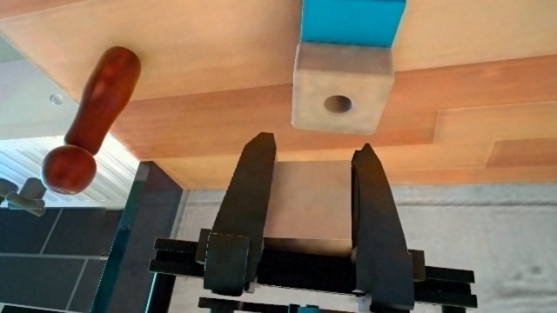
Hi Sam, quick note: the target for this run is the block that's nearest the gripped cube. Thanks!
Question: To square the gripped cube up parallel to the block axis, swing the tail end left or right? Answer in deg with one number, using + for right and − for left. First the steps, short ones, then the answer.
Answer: Leading end at [312, 182]
20 mm back along its center line: [308, 232]
If it were straight, that would be at [308, 233]
The difference has a component of 0.2 px right
At about 2.91 px/mm, that's 0.2 / 2.91 = 0.1 mm
Its tail end leans asin(0.1 / 20) = 0° that way
Final answer: 0
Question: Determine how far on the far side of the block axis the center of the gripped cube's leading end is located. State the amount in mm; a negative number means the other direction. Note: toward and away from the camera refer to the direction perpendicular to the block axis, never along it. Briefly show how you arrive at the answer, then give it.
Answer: Leading end at [312, 182], block at [337, 107]
Gap along the axis ≈ 14.1 mm
Pushed straight on, it lands at [314, 151]
Its miss has a component of 45.2 px away from the camera
Scale that way ≈ 1.64 px/mm
Offset = 45.2 / 1.64 = 27.6 mm
Final answer: 27.6
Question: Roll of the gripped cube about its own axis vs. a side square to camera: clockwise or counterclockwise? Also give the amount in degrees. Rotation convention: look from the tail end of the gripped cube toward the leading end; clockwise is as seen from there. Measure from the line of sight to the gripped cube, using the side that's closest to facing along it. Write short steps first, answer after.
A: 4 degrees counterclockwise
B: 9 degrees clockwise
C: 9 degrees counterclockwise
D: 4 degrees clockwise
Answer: Across its leading end, its midline runs from [274, 182] to [352, 182]
Square to the camera, that would run from [273, 179] to [351, 186]
So it's rolled about 9° counterclockwise
Final answer: C
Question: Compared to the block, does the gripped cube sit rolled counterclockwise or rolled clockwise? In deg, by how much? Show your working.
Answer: Across its leading end, its midline runs from [274, 182] to [352, 182]
Matched to the block, that would run from [273, 179] to [351, 186]
So it's rolled about 11° counterclockwise
Final answer: counterclockwise, 11 degrees
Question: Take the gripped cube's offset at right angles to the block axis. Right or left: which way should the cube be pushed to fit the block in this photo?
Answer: It should be pushed to the right.
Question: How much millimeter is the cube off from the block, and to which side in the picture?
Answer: 7.5 mm to the left
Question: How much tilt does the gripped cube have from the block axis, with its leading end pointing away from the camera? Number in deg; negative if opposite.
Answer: 4
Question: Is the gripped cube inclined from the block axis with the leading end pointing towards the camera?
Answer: no
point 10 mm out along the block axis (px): [337, 131]
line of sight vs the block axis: 50 degrees
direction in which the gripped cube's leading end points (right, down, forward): [0.12, -0.80, 0.58]
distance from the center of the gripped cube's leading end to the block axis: 28.6 mm
